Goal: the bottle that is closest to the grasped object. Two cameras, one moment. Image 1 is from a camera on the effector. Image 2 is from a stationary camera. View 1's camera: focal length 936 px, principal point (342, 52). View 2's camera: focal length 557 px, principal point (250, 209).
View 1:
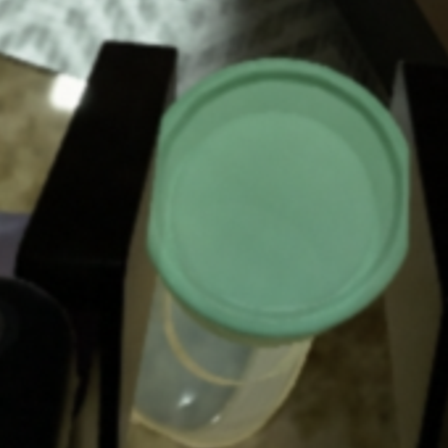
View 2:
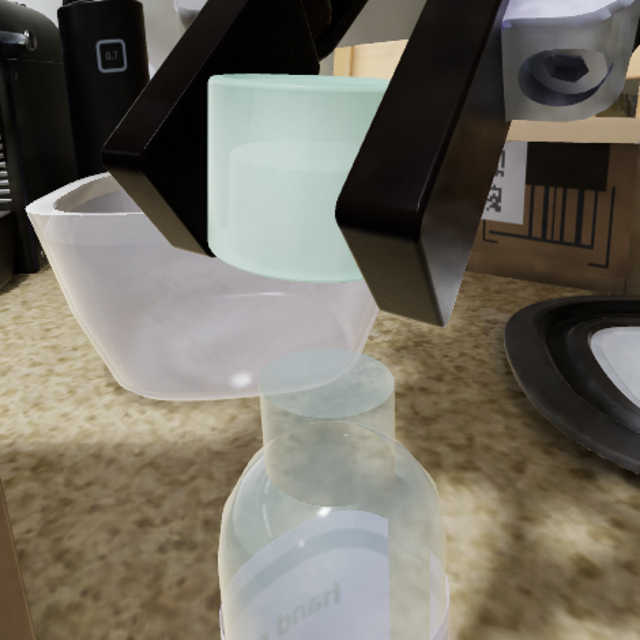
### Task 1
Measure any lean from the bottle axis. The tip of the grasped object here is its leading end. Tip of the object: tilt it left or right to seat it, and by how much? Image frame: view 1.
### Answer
Left by 6°
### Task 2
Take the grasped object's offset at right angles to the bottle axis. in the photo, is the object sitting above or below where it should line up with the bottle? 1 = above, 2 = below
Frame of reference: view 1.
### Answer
1
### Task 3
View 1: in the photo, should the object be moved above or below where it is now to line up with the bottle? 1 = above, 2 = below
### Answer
2
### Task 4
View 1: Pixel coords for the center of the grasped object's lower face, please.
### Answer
(268, 228)
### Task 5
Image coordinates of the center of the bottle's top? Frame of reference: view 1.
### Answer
(246, 302)
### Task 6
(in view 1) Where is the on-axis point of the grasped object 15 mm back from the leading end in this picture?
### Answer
(276, 201)
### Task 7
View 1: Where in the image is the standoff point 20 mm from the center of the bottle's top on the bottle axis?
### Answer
(272, 283)
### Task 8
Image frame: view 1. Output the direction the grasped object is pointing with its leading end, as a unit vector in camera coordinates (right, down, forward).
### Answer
[-0.12, 0.34, 0.93]
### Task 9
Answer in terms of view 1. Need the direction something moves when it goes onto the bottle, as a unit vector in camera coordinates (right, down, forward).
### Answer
[-0.23, 0.35, 0.91]
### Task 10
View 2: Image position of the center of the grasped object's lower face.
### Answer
(305, 246)
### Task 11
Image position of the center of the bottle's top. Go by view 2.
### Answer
(325, 379)
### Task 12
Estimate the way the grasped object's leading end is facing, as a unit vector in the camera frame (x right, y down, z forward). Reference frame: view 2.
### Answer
[-0.03, 0.96, 0.27]
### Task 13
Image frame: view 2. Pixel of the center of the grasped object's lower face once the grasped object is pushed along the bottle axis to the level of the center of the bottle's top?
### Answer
(313, 400)
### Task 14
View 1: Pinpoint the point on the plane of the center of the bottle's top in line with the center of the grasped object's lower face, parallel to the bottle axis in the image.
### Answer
(241, 257)
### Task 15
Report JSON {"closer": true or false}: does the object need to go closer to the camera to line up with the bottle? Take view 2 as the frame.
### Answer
{"closer": false}
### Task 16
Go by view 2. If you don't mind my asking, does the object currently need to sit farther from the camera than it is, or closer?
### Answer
farther
